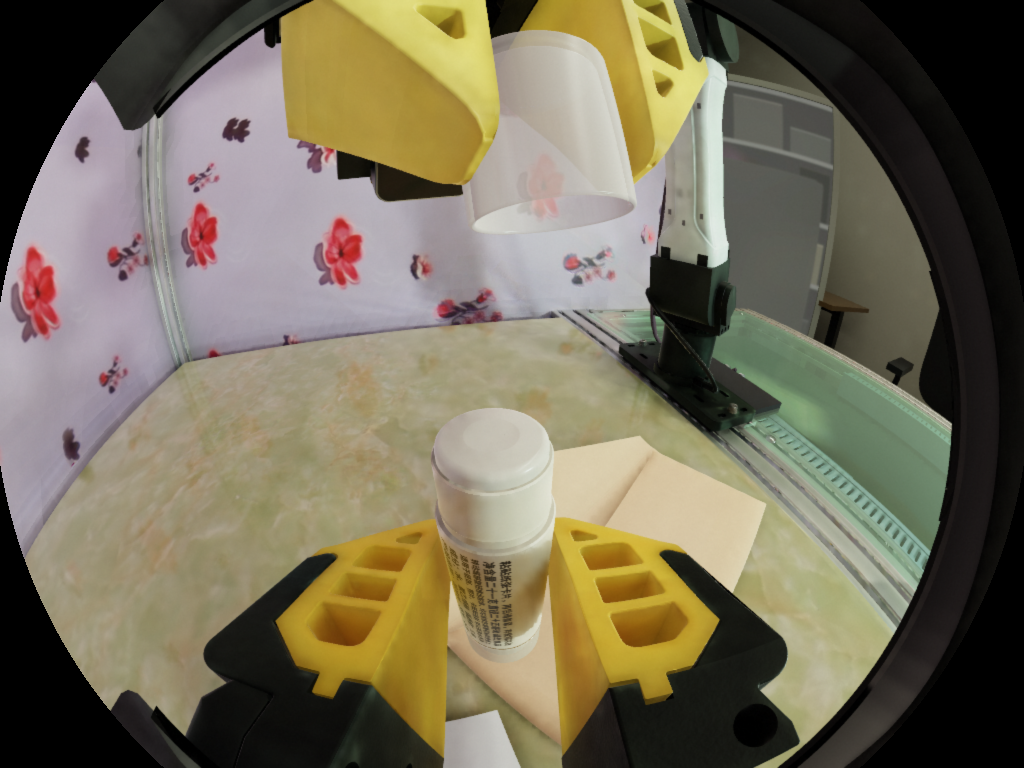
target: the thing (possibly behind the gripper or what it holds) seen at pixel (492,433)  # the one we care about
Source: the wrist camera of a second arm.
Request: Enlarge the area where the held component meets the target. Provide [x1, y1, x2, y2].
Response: [340, 0, 970, 630]
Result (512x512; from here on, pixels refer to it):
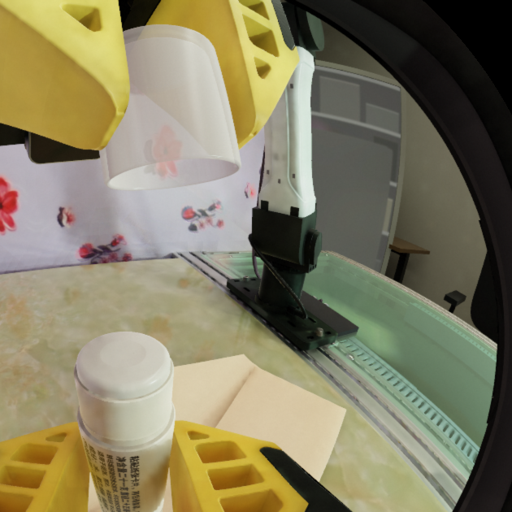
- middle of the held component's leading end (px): (173, 176)
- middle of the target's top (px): (123, 352)
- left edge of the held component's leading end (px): (104, 186)
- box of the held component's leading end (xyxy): [104, 157, 241, 191]
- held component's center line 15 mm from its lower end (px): (160, 106)
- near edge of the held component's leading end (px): (177, 158)
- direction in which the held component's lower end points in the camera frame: [0.14, 0.96, 0.24]
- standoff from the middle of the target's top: 36 mm
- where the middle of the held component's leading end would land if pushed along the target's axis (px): (165, 342)
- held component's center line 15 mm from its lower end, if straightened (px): (174, 99)
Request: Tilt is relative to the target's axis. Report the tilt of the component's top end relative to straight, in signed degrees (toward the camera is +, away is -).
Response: -14°
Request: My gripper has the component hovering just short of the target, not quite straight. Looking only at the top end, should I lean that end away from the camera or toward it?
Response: Toward the camera.
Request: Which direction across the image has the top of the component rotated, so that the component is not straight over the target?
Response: Left
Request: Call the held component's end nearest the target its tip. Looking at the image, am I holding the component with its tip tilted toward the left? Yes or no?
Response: No
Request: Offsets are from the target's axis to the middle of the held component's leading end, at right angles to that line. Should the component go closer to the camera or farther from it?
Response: Closer
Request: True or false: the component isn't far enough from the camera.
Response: False
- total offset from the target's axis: 10 mm
